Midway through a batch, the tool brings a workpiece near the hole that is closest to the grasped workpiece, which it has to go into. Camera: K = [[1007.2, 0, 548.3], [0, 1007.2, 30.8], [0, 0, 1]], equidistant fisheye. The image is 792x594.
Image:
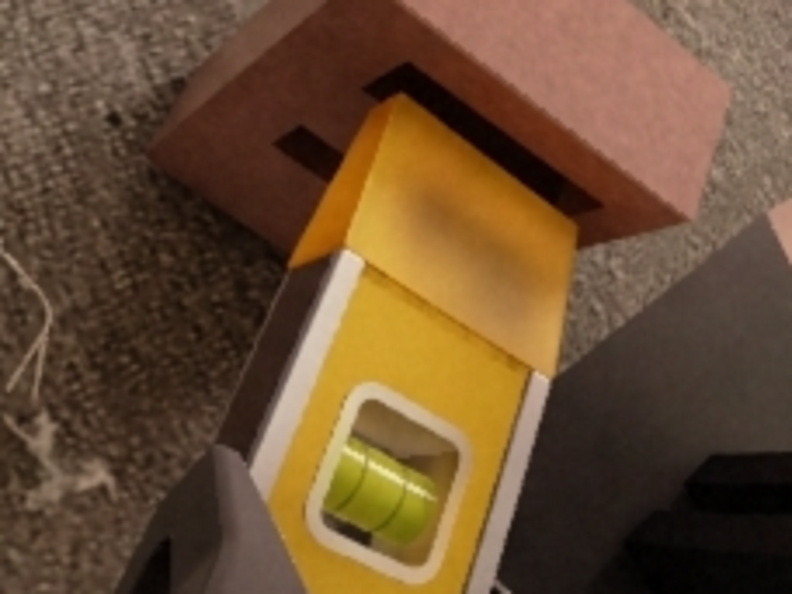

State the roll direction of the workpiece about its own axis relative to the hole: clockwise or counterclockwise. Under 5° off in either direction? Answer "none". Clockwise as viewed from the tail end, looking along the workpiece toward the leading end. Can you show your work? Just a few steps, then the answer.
Across its leading end, its midline runs from (386, 97) to (563, 231)
Matched to the hole, that would run from (383, 99) to (566, 229)
So it's rolled about 3° clockwise
=> none
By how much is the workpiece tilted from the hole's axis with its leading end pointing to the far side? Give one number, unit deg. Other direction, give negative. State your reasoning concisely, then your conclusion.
If it were straight, the workpiece would be seen about 63° from end-on
It's seen about 56° from end-on
Its tail end leans 63 - 56 = 7° to the near side, so its leading end points to the far side
=> 7
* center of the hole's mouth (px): (484, 148)
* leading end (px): (478, 168)
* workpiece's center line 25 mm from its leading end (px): (430, 299)
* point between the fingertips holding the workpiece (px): (333, 545)
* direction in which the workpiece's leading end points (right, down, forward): [0.25, -0.70, 0.67]
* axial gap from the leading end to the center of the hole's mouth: 2.9 mm
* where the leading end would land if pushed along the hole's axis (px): (484, 153)
